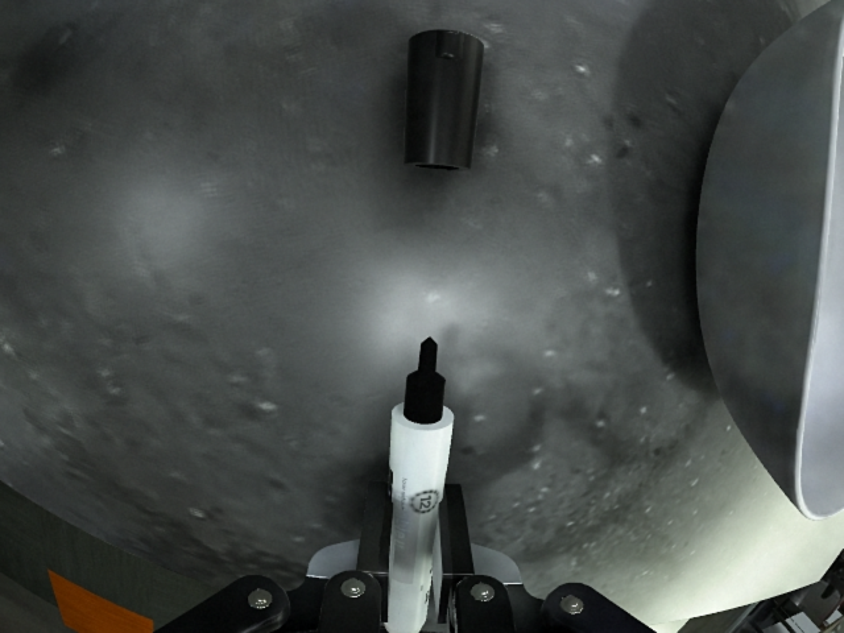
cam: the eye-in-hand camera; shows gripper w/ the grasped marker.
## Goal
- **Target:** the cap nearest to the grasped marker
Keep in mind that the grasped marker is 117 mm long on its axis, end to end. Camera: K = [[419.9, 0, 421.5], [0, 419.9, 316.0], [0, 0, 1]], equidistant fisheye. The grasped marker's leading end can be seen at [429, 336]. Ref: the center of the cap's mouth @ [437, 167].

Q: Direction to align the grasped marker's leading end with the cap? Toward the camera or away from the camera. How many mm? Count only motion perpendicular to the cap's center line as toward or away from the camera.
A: Unclear from this view: probably between 6 mm toward and 9 mm away. I'd look again from closer, or from another side.
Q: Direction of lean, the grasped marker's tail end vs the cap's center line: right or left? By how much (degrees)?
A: 0 degrees
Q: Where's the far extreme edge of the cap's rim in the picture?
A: [437, 168]
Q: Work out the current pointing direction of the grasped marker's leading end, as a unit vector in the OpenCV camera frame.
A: [0.08, -0.96, -0.27]
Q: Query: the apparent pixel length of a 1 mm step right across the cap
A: 4.3
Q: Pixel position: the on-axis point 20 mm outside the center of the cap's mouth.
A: [431, 250]
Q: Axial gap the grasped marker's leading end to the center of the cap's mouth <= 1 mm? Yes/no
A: No
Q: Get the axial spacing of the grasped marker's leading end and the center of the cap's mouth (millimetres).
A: 40
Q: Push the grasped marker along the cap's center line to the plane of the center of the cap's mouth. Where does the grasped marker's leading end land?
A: [443, 164]
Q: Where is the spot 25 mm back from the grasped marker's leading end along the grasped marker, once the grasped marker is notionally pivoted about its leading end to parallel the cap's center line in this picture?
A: [422, 428]
